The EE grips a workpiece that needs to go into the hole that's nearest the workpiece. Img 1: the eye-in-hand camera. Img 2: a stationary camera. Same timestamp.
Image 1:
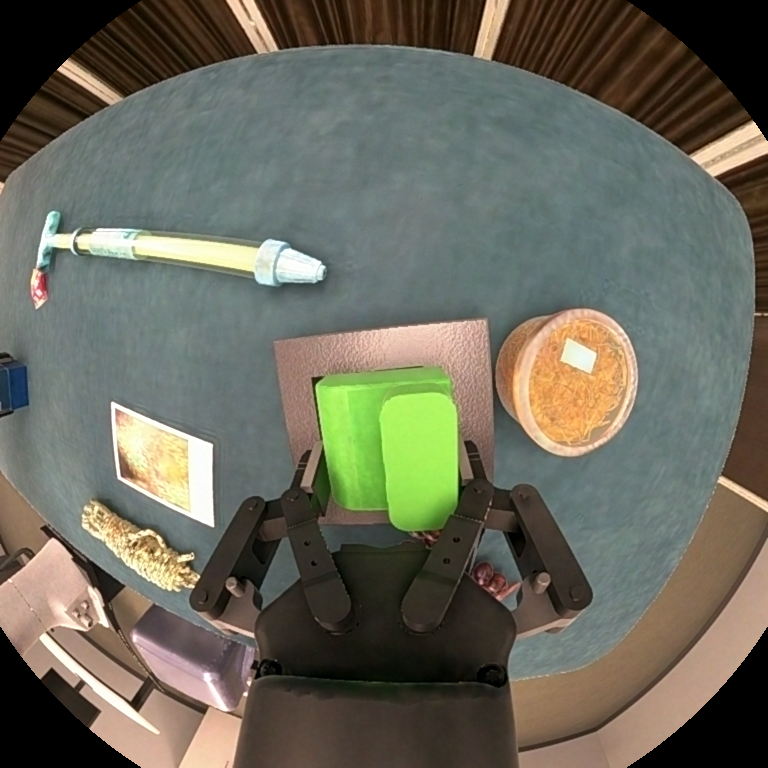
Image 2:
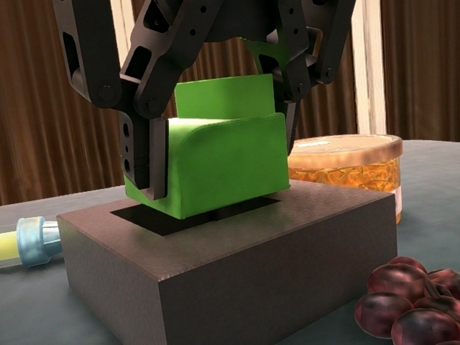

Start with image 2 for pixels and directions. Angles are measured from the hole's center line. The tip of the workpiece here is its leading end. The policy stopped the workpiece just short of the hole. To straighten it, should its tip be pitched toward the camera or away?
Its tip should be pitched toward the camera.

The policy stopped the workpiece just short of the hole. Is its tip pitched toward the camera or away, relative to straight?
Its tip is pitched away from the camera.

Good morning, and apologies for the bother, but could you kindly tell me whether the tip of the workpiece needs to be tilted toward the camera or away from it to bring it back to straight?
Toward

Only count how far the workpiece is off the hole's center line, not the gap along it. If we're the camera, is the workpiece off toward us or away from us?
away from us

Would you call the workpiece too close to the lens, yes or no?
No

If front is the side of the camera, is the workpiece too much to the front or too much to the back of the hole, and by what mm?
Too much to the back, 6.0 mm.

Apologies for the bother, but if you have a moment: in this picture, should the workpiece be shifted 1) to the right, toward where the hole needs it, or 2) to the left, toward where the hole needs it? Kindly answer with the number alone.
2

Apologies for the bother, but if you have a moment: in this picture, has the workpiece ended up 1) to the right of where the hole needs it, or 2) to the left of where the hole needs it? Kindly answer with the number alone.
1

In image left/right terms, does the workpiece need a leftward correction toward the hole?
Yes
